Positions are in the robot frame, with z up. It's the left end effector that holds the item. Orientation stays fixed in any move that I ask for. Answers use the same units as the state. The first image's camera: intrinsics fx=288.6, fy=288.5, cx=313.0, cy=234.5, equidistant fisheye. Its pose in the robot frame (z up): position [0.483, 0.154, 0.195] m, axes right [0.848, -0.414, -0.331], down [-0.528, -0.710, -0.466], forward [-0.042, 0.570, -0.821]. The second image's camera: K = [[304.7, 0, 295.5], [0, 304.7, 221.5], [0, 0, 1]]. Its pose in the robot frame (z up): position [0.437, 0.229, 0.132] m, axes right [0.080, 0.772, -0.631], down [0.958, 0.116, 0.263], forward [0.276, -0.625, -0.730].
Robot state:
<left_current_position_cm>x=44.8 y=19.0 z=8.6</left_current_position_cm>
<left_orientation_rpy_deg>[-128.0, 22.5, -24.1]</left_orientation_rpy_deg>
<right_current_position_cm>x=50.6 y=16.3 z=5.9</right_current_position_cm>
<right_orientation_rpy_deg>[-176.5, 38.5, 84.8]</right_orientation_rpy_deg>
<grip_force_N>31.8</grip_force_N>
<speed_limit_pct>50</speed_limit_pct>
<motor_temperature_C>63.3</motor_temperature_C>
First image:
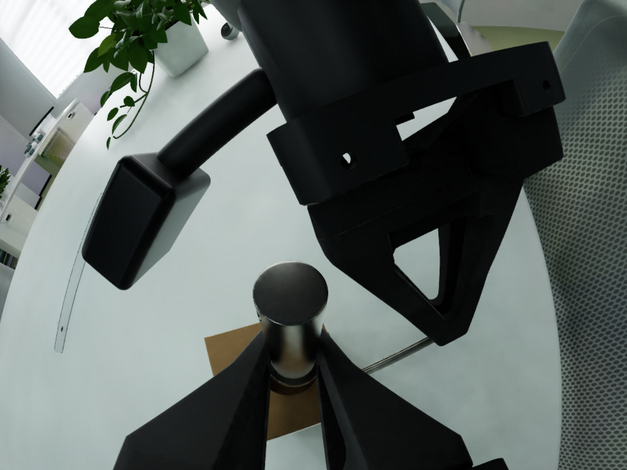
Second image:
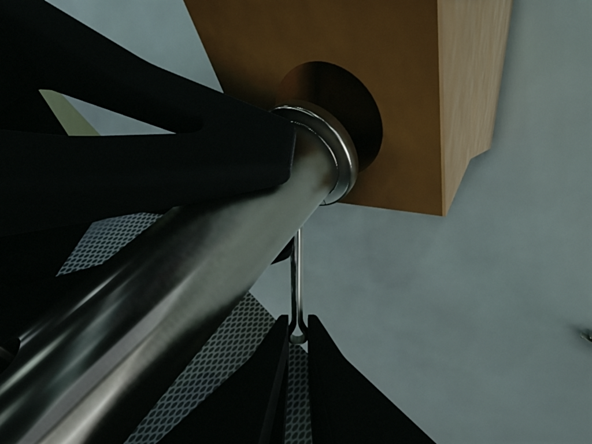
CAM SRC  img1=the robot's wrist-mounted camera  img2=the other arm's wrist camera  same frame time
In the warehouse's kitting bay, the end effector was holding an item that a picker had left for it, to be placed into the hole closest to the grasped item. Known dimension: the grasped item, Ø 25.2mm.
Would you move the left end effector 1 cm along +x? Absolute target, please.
x=45.8 y=19.0 z=8.6

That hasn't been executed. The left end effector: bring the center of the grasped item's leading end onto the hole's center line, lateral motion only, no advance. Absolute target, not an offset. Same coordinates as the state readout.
x=44.6 y=19.0 z=8.7
